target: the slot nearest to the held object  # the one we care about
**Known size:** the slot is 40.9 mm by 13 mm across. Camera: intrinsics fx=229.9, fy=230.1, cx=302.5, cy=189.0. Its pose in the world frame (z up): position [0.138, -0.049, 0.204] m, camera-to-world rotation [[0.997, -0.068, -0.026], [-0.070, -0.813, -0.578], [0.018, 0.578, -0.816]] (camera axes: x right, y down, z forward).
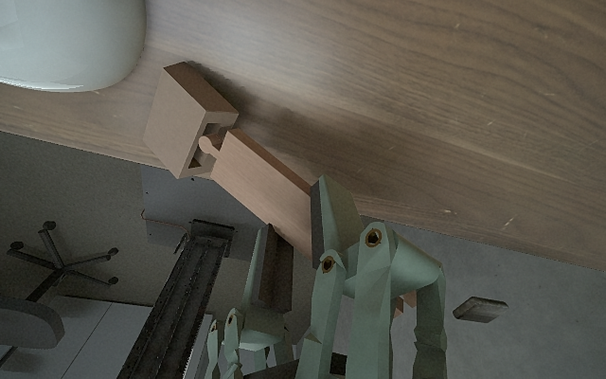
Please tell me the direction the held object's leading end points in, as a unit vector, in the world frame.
[-0.74, 0.50, -0.45]

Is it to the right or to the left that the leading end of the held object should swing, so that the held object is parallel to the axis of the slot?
Right

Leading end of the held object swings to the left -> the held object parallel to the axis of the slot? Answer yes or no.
No

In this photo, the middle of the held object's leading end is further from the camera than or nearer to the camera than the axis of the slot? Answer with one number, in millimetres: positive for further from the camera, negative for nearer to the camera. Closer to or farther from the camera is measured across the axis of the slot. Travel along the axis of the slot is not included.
-11

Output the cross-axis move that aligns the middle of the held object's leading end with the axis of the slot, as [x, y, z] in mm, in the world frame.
[-3.6, -10.2, -5.1]

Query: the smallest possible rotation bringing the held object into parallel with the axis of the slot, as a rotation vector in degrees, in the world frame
[-3, -6, -2]

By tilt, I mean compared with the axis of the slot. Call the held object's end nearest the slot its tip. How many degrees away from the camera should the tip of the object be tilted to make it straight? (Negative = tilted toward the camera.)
3.5°

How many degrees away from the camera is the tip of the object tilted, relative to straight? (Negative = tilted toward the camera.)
-3.5°

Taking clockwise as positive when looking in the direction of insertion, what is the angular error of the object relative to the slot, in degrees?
-4.4°

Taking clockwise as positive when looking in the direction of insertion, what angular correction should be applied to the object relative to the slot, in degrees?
4.4°

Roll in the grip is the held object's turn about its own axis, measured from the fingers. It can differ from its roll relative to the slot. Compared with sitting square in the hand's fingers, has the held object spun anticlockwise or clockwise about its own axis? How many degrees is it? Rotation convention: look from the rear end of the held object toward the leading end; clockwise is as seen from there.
2.3° anticlockwise
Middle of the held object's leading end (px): (204, 138)
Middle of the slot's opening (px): (204, 146)
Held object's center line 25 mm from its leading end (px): (232, 160)
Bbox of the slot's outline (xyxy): [187, 123, 222, 168]
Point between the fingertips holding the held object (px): (301, 212)
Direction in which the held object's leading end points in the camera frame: [-0.78, -0.62, 0.10]
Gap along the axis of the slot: 3 mm
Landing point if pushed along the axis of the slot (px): (202, 135)
